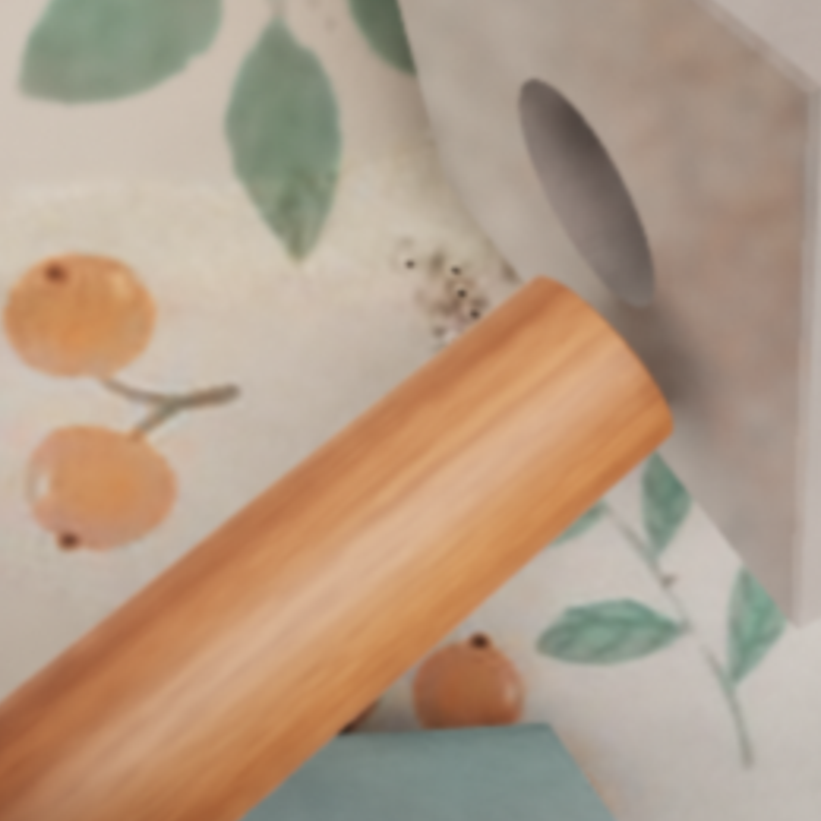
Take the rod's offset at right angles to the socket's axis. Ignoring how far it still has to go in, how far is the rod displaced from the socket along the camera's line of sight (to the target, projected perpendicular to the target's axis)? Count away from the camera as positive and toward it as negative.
+7.4 mm

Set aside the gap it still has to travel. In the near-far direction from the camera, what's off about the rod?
It's too far from the camera.

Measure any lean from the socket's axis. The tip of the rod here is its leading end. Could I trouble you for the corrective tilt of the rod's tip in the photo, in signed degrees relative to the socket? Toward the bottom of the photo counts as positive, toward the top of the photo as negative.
+11.1°

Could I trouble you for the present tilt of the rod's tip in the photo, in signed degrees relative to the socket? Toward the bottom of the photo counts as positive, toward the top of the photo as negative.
-11.1°

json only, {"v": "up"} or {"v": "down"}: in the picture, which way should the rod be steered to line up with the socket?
{"v": "up"}

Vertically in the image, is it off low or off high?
Low
